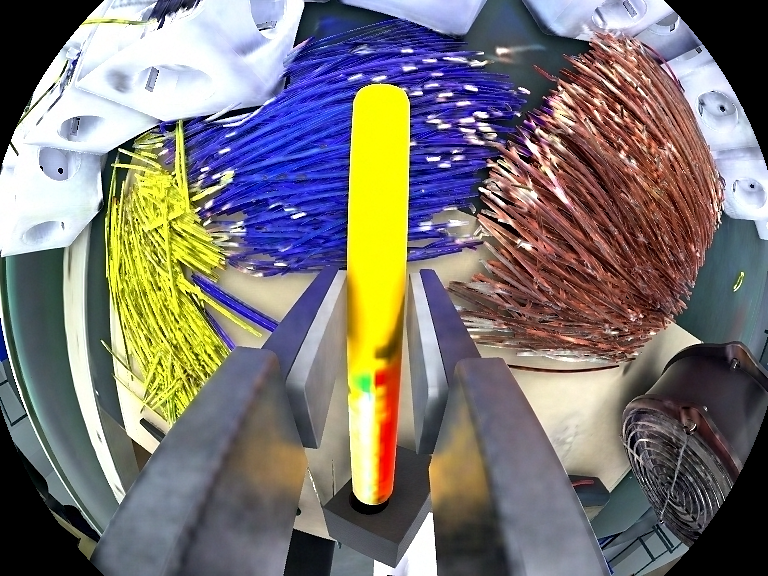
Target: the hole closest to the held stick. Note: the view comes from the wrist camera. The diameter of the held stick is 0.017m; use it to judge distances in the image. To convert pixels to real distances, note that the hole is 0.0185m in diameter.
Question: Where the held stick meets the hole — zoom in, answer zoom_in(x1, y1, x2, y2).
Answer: zoom_in(280, 386, 470, 576)
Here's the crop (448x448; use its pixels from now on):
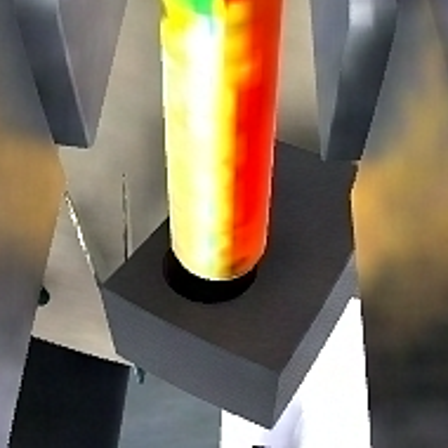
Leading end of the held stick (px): (218, 249)
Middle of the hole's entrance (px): (209, 266)
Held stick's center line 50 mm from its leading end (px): (221, 38)
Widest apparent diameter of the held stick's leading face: 88 px
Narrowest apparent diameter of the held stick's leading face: 63 px
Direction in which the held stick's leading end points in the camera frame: [-0.03, 0.98, 0.18]
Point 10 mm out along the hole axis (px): (208, 238)
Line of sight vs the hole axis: 35°
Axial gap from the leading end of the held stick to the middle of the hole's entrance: 9.1 mm
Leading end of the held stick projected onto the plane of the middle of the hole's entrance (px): (218, 275)
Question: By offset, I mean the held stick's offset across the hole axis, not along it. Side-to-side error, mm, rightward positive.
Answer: 1.7 mm
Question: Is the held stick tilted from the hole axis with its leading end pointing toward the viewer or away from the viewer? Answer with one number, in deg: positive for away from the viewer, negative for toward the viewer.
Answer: -1
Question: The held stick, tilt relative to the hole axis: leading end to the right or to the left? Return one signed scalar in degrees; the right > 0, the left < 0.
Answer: -1
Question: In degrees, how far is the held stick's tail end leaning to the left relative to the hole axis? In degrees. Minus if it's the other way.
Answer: -1
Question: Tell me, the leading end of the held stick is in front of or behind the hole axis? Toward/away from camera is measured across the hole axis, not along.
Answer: In front
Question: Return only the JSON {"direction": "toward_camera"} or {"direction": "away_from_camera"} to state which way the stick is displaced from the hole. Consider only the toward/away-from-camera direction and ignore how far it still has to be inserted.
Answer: {"direction": "toward_camera"}
